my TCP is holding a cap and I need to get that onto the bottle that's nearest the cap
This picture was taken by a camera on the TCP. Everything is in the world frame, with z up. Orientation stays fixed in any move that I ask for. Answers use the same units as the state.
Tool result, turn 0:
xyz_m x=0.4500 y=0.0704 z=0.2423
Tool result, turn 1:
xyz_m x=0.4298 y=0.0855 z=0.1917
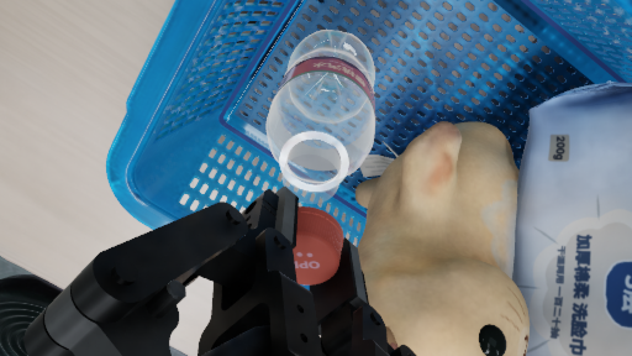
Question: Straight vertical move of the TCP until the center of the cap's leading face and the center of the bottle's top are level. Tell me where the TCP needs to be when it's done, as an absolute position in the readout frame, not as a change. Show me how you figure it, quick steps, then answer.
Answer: Now at x=0.4298 y=0.0855 z=0.1917
Move by x=0.0000 y=0.0000 z=-0.0378
x: 0.4298 + 0.0000 = 0.4298
y: 0.0855 + 0.0000 = 0.0855
z: 0.1917 - 0.0378 = 0.1539
Final answer: x=0.4298 y=0.0855 z=0.1539

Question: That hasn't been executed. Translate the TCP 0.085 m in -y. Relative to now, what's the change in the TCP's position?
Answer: x=0.0000 y=-0.0850 z=0.0000

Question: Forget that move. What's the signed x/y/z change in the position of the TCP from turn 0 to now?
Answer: x=-0.0202 y=0.0151 z=-0.0506
